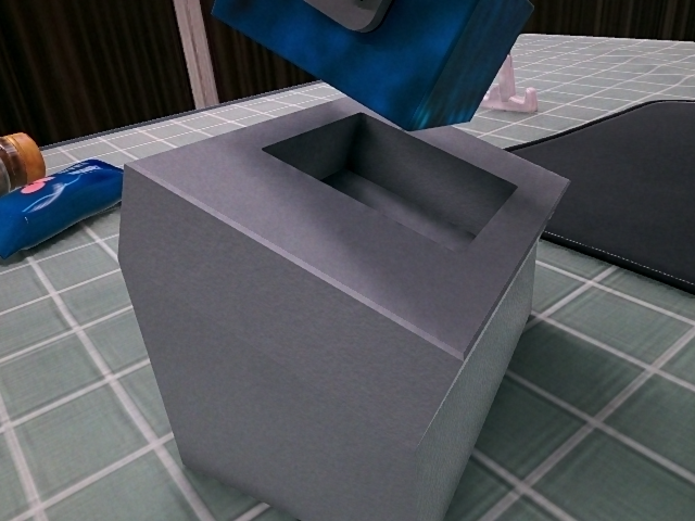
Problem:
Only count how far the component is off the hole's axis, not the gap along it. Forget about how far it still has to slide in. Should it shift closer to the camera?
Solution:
Yes
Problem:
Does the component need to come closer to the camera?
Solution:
Yes.
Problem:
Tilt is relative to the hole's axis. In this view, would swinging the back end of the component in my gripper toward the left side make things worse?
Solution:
No
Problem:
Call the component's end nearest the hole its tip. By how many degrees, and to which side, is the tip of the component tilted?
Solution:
8° to the left
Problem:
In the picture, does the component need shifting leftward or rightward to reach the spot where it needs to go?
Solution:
It needs shifting rightward.
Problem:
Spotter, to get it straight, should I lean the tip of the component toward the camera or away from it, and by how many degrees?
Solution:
Away from the camera, 6°
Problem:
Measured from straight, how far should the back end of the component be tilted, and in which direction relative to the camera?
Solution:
6°, toward the camera
